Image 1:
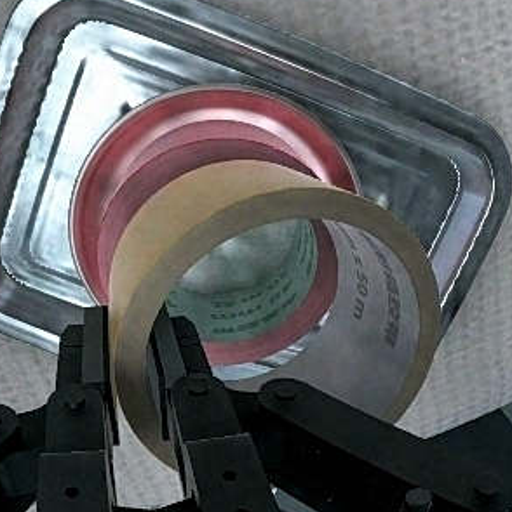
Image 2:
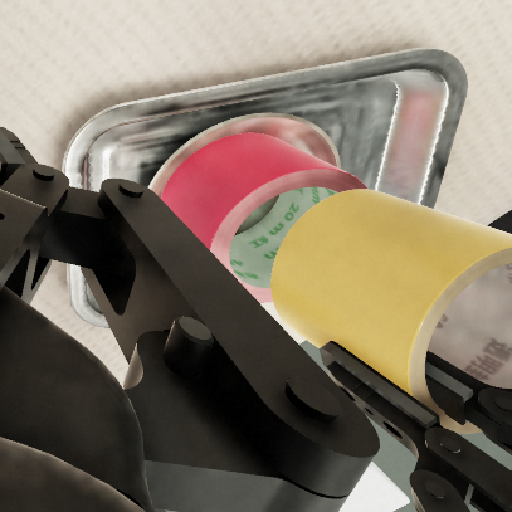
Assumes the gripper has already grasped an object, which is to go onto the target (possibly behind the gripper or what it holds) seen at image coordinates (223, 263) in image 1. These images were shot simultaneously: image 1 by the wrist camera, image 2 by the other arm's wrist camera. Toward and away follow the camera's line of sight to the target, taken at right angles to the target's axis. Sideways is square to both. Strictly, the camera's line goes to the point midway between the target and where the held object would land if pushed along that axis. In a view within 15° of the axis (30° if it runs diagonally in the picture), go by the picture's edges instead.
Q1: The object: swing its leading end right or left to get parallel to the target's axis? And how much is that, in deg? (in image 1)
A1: Right, 10°
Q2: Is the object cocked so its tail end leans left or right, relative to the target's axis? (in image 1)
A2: Right
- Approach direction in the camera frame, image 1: [-0.03, -0.16, 0.99]
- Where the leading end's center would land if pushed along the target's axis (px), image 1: (234, 258)
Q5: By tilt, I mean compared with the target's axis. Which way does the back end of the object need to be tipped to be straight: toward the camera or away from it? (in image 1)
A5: The back end needs to be tipped away from the camera.
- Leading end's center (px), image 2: (342, 266)
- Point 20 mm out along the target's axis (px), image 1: (226, 284)
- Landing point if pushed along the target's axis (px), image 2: (297, 235)
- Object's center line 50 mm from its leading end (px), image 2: (478, 331)
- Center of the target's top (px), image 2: (291, 240)
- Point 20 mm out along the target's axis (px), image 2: (325, 263)
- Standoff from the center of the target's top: 25.7 mm
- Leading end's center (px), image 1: (239, 287)
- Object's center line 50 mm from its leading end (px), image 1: (284, 348)
